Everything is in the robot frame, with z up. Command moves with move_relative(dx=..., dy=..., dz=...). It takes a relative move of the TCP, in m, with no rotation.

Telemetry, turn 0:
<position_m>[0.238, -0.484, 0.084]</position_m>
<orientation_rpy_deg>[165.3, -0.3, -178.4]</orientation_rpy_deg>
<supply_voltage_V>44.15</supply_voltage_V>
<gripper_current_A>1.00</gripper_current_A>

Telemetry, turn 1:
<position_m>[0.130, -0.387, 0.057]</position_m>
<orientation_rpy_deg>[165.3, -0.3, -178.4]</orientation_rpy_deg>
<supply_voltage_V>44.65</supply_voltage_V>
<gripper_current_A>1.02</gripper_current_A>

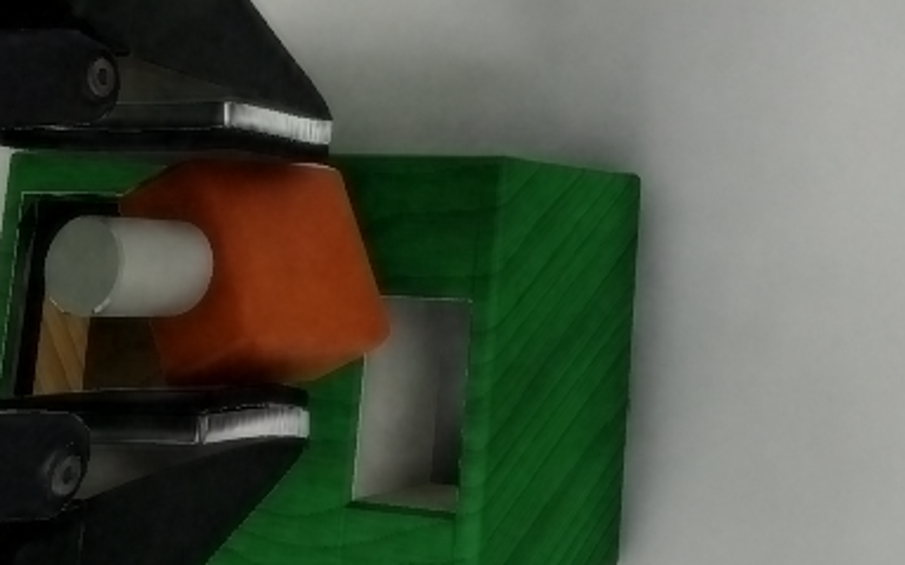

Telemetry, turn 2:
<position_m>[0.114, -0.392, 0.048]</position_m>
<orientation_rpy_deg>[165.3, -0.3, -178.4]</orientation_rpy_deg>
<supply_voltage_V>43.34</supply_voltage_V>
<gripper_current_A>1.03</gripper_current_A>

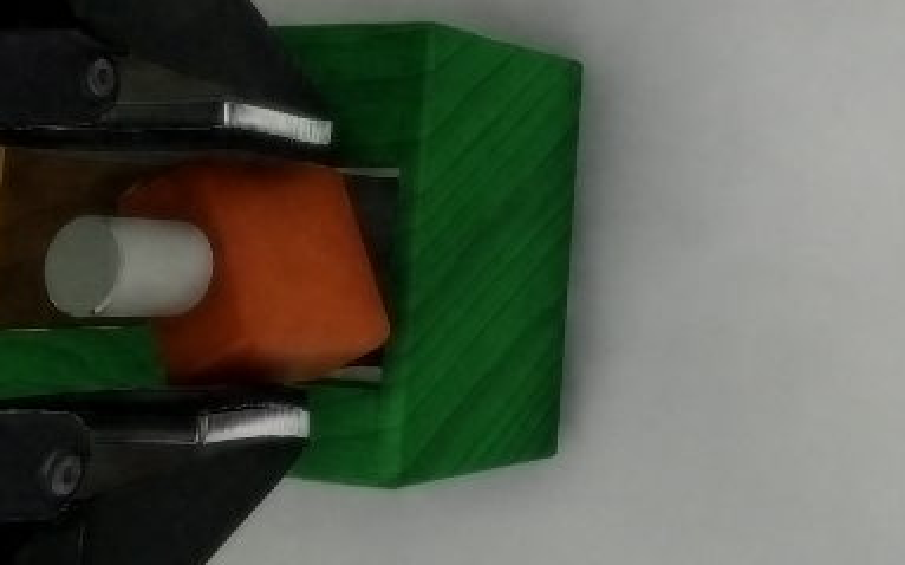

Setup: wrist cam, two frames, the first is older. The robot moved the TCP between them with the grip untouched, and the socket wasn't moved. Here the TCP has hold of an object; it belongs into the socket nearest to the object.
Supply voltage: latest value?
43.34 V

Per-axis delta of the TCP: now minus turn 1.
[-0.016, -0.005, -0.009]

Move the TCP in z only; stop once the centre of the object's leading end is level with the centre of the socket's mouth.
move_relative(dx=0.000, dy=0.000, dz=-0.001)
